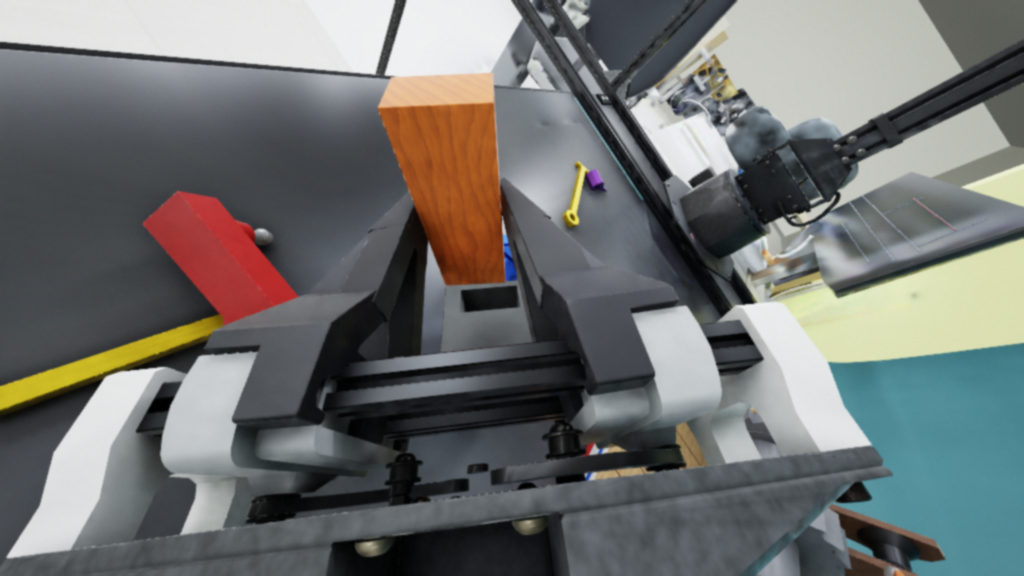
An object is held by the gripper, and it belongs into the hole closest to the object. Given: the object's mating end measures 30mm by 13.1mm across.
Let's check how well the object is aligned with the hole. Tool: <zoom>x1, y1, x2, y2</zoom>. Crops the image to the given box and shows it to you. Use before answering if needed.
<zoom>280, 0, 700, 420</zoom>
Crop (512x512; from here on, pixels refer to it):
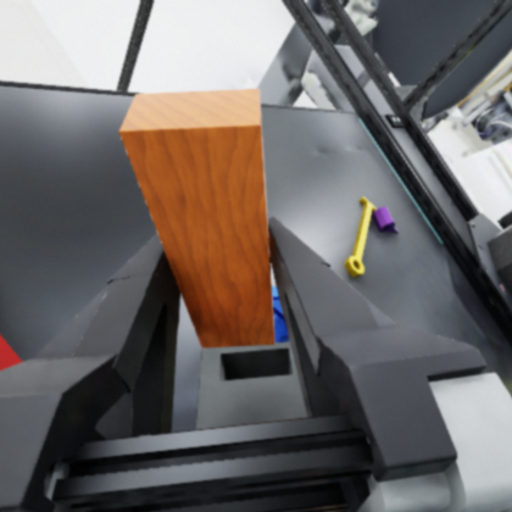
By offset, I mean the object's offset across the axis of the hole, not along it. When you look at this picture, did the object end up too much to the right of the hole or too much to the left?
left
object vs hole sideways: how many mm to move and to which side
6 mm, right
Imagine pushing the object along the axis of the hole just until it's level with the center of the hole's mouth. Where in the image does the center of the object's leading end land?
[245, 377]
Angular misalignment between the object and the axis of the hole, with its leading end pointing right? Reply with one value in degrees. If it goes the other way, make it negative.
1
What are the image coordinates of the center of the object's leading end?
[239, 337]
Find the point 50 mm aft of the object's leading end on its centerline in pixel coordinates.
[219, 239]
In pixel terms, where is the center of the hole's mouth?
[255, 363]
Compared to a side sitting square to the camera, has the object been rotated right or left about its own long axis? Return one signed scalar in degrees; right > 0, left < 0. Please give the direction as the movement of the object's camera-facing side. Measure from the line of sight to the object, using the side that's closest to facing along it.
-10
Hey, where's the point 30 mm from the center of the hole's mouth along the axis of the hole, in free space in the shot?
[249, 317]
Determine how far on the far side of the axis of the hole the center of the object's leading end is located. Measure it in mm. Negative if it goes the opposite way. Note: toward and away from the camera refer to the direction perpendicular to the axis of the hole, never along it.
-8
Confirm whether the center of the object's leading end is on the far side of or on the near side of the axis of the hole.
near side
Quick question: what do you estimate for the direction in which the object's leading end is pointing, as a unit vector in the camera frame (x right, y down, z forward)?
[0.02, 0.57, 0.82]
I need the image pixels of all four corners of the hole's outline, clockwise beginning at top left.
[220, 353], [288, 347], [292, 374], [219, 381]
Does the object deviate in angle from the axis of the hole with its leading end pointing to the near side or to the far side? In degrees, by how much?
far side, 9 deg
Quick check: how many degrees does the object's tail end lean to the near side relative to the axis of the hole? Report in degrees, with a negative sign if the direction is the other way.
9
